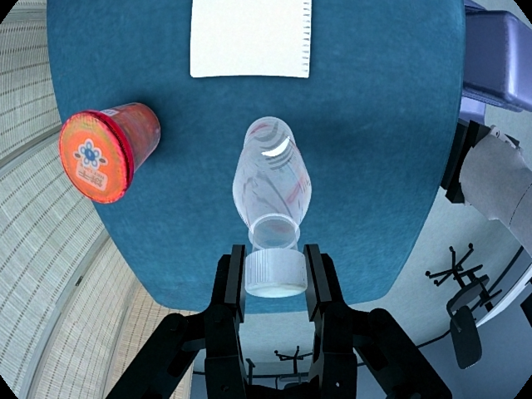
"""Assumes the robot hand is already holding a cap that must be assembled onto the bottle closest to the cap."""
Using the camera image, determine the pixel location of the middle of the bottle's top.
(274, 235)

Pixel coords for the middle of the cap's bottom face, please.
(275, 260)

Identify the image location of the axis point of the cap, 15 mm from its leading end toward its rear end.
(276, 286)

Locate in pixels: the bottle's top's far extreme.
(275, 253)

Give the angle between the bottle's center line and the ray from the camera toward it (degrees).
43.3°

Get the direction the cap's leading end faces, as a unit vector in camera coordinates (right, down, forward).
[-0.01, -0.79, 0.61]

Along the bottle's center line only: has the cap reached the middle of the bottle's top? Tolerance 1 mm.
No

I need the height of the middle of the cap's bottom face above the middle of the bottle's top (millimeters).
20.0 mm

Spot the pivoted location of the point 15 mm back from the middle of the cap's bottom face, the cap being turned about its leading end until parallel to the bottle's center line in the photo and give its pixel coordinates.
(276, 282)

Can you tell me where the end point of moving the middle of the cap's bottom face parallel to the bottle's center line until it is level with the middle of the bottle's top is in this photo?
(274, 235)

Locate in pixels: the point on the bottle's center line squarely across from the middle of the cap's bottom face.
(275, 260)

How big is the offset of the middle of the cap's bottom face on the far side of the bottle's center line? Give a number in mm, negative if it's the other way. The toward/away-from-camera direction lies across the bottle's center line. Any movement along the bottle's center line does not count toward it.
-0.2

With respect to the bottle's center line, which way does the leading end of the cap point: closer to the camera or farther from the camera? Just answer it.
Closer
